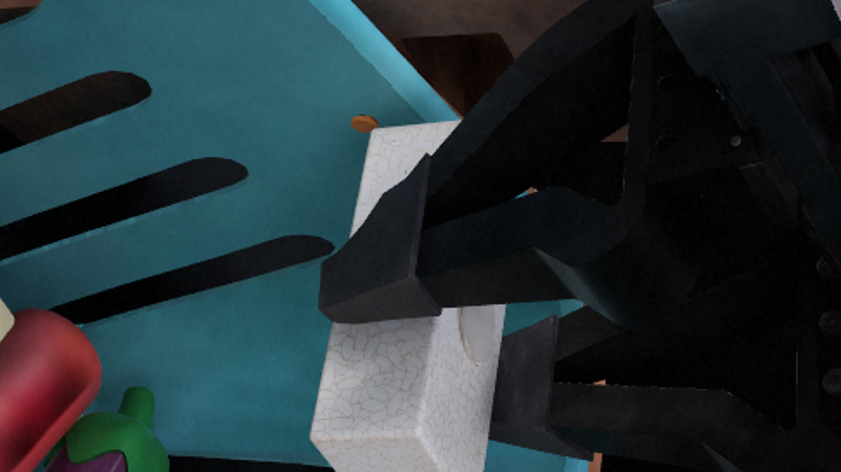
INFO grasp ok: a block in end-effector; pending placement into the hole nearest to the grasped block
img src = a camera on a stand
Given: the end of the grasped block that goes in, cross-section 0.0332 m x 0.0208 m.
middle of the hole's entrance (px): (477,81)
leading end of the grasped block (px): (446,172)
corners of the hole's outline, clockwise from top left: (398,38), (498,32), (552,121), (458,124)
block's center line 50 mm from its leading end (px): (410,391)
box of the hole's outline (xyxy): [398, 32, 552, 124]
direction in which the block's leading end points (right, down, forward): [0.15, -0.82, 0.55]
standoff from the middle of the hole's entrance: 20 mm
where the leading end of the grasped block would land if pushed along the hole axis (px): (464,85)
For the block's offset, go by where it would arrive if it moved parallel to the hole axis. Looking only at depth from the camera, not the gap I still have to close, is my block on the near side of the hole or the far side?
It's on the far side.
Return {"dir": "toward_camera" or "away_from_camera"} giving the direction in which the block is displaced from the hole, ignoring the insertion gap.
{"dir": "away_from_camera"}
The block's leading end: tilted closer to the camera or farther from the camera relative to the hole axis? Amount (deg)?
farther, 9°
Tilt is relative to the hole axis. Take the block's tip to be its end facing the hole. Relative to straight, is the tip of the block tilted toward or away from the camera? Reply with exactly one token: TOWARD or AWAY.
AWAY
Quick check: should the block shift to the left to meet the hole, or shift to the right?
It should shift to the right.
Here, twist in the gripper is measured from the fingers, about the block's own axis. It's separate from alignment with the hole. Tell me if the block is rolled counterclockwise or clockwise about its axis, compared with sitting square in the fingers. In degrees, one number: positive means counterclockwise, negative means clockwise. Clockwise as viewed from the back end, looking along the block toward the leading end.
-12
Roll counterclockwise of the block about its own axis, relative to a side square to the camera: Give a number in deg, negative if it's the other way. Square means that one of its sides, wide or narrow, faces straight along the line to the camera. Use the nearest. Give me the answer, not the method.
+24
